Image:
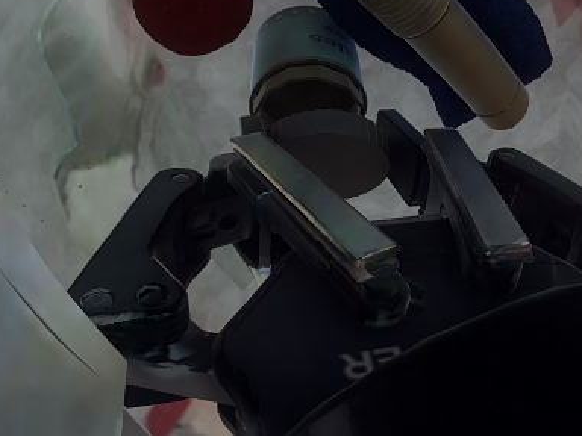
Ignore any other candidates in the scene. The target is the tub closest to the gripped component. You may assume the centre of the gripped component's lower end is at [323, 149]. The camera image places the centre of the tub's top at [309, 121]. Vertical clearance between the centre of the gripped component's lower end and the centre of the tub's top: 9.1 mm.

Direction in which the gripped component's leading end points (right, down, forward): [0.08, -0.86, 0.50]
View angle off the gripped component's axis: 56.7°
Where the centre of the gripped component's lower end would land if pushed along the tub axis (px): [322, 132]
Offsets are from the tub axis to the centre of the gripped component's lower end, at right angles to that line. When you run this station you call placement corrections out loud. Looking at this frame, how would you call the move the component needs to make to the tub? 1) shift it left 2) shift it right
1
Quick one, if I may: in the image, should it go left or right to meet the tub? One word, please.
left
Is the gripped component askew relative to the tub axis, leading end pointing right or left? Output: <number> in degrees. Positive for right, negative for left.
+1.7
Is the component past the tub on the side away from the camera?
Yes
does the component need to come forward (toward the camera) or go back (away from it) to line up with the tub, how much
forward, 6.0 mm
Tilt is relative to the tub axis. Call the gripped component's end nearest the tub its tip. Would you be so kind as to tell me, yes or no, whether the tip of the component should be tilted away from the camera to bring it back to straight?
Yes
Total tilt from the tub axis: 10.3°
